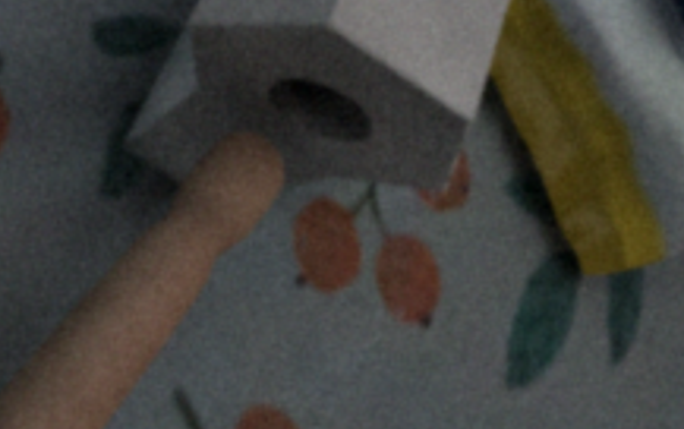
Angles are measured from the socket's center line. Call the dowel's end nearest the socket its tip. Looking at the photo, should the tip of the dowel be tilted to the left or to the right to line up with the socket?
To the left.
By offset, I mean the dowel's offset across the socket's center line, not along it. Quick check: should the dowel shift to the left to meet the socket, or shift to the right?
It should shift to the right.
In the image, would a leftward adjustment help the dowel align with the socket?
No
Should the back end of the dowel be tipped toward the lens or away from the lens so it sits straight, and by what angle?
Toward the lens, 2°
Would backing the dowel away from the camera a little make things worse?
Yes
